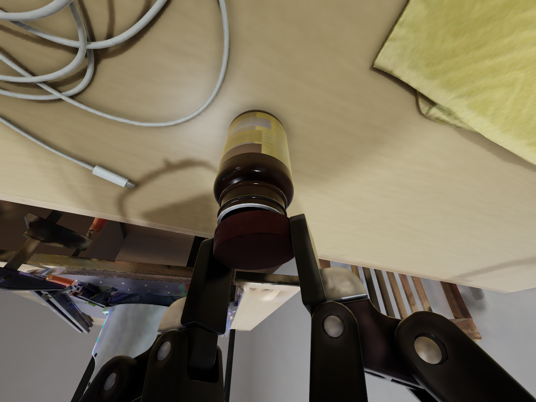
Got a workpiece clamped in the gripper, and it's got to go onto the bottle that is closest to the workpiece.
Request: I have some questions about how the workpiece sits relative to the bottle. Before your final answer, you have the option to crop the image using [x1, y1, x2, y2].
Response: [180, 160, 310, 290]
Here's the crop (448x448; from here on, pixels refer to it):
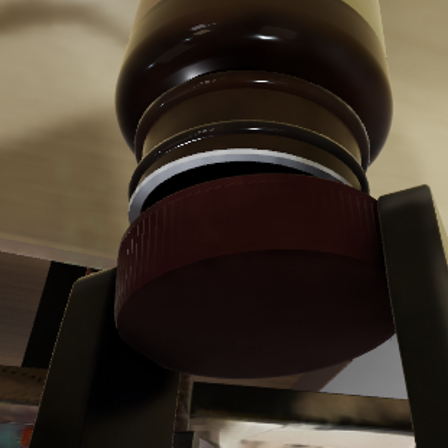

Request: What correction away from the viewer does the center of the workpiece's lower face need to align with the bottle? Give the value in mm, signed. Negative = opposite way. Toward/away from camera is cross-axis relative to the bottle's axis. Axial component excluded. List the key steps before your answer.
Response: Leading end at [262, 257], bottle at [249, 229]
Gap along the axis ≈ 3.1 mm
Pushed straight on, it lands at [263, 240]
Its miss has a component of 10.3 px away from the viewer
Scale that way ≈ 3.65 px/mm
Offset = 10.3 / 3.65 = 2.8 mm
Final answer: -2.8

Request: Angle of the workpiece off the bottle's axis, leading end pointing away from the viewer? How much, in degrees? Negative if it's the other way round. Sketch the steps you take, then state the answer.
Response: Leading end at [262, 257]
10 mm back along its center line: [266, 321]
If it were straight, that would be at [260, 321]
The difference has a component of 0.2 px away from the viewer
At about 3.23 px/mm, that's 0.2 / 3.23 = 0.1 mm
Its back end leans asin(0.1 / 10) = 1° that way, so its leading end points toward the viewer
Final answer: -1

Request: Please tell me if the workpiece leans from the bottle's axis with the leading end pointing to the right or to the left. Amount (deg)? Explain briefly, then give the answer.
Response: Leading end at [262, 257]
10 mm back along its center line: [266, 321]
If it were straight, that would be at [260, 321]
The difference has a component of 6.1 px to the right
At about 7.27 px/mm, that's 6.1 / 7.27 = 0.8 mm
Its back end leans asin(0.8 / 10) = 5° that way, so its leading end points to the left
Final answer: 5 degrees left
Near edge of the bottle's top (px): [251, 151]
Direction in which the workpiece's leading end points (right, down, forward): [-0.09, -0.76, 0.65]
